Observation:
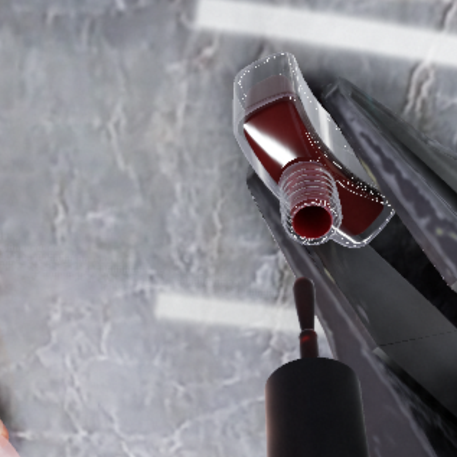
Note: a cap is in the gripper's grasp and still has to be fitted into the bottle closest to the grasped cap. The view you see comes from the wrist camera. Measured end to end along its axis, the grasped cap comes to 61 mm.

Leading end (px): (303, 282)
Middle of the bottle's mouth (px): (312, 222)
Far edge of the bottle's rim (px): (313, 238)
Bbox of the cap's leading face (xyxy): [292, 274, 314, 290]
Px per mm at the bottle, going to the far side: 4.4
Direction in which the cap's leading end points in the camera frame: [-0.10, -0.66, 0.74]
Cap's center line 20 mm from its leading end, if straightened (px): (307, 357)
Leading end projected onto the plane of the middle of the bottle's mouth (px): (299, 223)
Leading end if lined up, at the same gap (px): (317, 281)
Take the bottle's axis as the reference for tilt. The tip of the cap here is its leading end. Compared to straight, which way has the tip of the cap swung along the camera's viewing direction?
Toward the camera
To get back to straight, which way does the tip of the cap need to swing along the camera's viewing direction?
Away from the camera
